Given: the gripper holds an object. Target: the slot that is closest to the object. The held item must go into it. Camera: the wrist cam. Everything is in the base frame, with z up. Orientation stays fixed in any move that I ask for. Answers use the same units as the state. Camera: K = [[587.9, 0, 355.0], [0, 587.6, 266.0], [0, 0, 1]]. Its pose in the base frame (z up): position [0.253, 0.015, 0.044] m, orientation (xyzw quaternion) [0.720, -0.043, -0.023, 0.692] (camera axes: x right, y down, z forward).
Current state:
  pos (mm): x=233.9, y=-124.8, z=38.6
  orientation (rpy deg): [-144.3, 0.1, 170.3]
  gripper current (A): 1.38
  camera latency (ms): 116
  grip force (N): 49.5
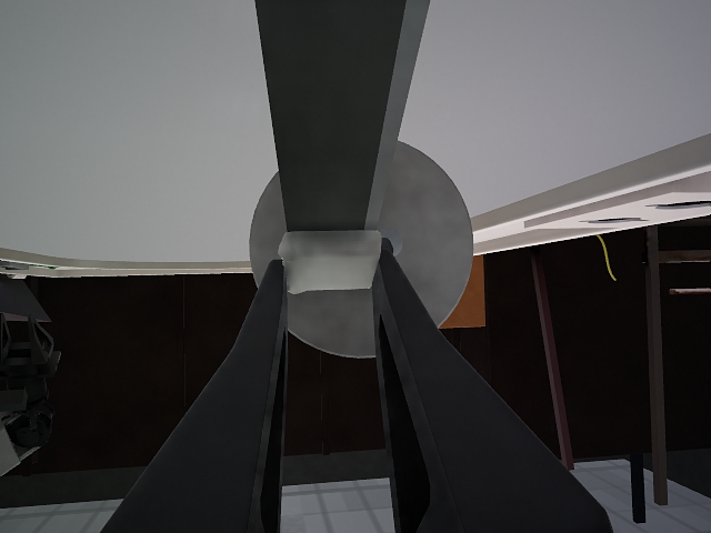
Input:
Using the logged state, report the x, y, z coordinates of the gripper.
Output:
x=233.9, y=-124.8, z=38.6
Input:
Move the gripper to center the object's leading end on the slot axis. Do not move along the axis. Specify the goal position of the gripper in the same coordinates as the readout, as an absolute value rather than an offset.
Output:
x=243.6, y=-126.0, z=26.7
